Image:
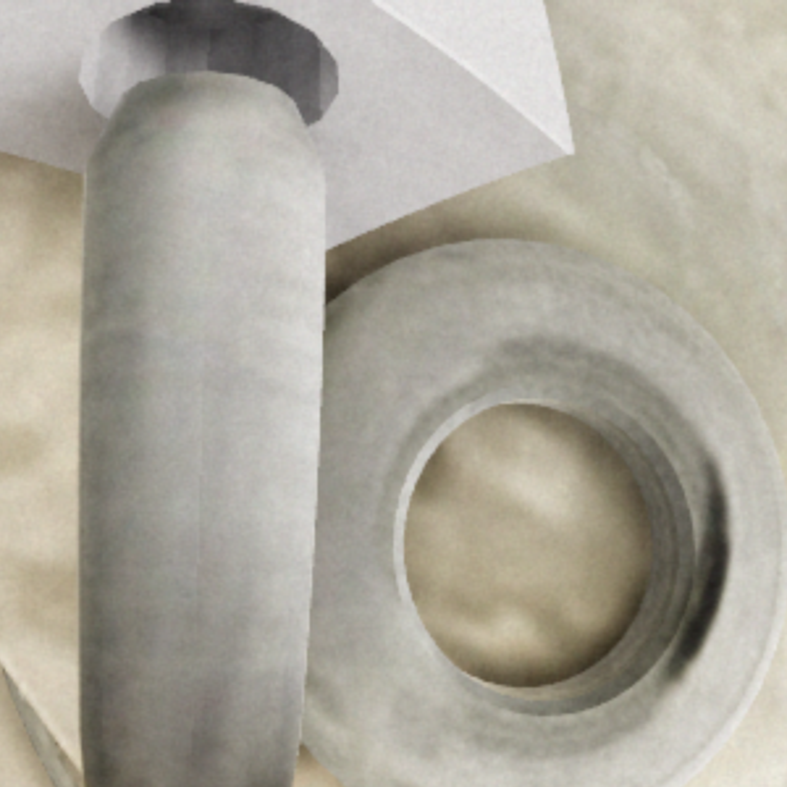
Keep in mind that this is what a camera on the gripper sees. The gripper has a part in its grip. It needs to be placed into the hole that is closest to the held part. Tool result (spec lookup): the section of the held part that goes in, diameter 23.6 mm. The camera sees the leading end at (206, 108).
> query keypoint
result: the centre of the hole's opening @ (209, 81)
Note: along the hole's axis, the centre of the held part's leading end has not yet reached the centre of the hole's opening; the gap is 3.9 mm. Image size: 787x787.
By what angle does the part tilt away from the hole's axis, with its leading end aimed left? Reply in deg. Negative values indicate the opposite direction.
+1
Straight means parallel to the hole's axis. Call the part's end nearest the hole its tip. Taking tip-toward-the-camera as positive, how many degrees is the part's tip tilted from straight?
15 degrees
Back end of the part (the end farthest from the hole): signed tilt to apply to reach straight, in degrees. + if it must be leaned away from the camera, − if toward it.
-15°
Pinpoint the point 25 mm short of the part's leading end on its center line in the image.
(201, 327)
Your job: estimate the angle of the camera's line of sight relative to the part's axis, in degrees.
65
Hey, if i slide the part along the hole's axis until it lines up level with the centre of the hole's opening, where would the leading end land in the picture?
(207, 82)
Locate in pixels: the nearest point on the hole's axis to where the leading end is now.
(208, 107)
